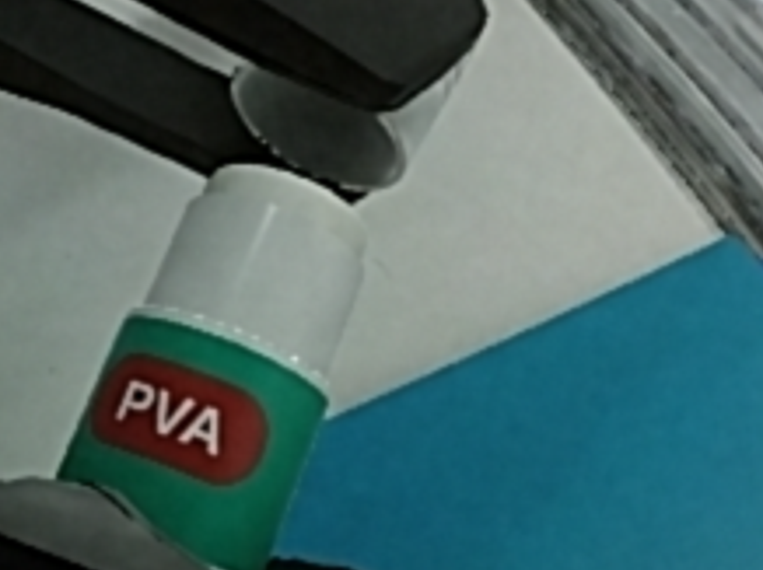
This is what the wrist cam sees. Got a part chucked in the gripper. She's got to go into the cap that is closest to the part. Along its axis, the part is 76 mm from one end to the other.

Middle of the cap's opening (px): (316, 127)
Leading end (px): (290, 206)
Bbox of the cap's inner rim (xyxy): [238, 63, 397, 186]
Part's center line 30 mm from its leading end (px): (164, 512)
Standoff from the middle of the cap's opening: 10.0 mm
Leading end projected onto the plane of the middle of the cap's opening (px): (339, 127)
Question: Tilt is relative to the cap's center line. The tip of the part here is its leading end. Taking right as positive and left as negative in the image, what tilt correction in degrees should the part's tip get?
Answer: 9°
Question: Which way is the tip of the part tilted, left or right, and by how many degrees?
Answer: Left, 9 degrees
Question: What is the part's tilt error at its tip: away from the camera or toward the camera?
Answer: The tip is off by 3° toward the camera.
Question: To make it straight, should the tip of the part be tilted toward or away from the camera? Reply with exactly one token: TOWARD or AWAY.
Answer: AWAY
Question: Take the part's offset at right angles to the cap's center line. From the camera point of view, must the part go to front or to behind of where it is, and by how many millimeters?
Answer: To behind, 2.3 mm
